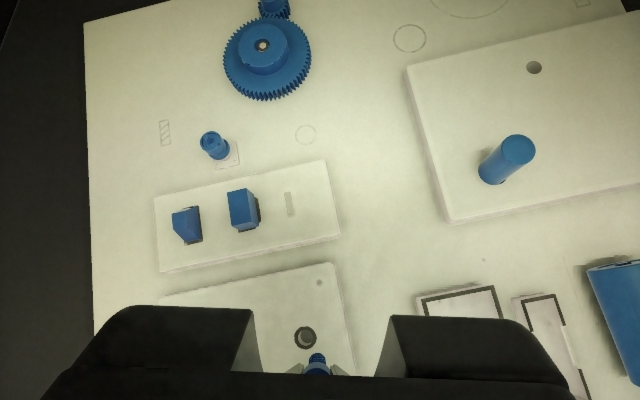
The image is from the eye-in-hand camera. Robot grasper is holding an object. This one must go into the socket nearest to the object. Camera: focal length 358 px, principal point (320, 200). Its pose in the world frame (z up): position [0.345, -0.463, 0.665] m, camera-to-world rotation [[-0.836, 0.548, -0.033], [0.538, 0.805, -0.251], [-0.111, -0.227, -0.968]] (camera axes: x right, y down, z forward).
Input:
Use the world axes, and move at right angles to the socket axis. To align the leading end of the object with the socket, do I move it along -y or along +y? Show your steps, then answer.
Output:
Move right ≈ -10.6 mm, along [-0.84, 0.54, 0.00]
Move down in the image ≈ -6.4 mm, along [0.54, 0.84, 0.00]
y: -10.6 × 0.54 + -6.4 × 0.84 = -11.1 mm
Answer: -y
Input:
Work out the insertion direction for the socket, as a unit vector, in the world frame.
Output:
[0.00, 0.00, -1.00]
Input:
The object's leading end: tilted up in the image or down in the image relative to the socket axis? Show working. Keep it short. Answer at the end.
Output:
Leading end at (317, 361)
10 mm back along its center line: (317, 368)
If it were straight, that would be at (314, 365)
The difference has a component of 2.9 px down in the image
At about 2.36 px/mm, that's 2.9 / 2.36 = 1.2 mm
Its tail end leans asin(1.2 / 10) = 7° that way, so its leading end points up in the image
Answer: up
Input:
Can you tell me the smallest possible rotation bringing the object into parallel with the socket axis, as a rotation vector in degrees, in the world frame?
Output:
[9, 1, 0]
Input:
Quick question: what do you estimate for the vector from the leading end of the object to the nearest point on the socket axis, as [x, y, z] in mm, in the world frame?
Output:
[5.4, -11.1, 0.0]
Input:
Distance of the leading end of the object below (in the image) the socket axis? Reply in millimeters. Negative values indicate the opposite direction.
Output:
6.4
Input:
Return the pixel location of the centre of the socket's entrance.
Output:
(305, 337)
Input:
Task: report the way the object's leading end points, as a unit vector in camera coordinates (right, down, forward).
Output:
[0.00, 0.11, 0.99]
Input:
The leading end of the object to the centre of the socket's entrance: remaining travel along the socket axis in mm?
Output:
Unclear from nearly end-on: probably 25 to 48 mm. A side view would help.
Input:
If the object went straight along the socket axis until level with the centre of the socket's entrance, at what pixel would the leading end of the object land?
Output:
(323, 350)
